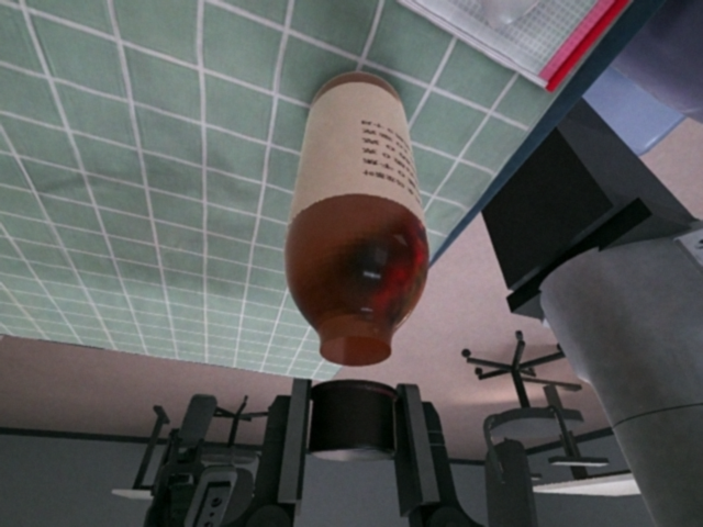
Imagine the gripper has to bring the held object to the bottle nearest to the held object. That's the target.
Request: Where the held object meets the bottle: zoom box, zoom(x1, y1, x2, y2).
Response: zoom(280, 280, 500, 500)
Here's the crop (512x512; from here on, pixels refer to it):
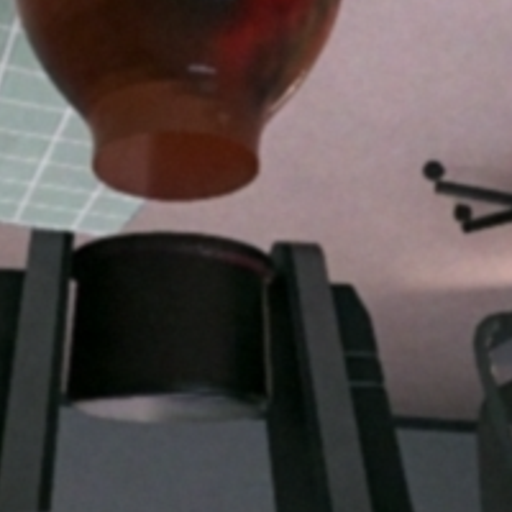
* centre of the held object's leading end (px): (170, 263)
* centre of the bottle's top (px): (175, 169)
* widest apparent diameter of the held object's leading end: 205 px
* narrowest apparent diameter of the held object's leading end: 60 px
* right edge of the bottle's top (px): (260, 170)
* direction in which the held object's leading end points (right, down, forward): [0.02, -0.80, 0.60]
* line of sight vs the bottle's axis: 66°
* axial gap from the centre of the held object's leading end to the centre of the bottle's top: 9.7 mm
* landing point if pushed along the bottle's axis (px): (171, 206)
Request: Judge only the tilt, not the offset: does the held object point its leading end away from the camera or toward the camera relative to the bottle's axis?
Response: toward
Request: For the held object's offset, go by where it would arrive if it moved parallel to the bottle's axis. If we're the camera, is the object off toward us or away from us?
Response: away from us
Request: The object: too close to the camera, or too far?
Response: Too far
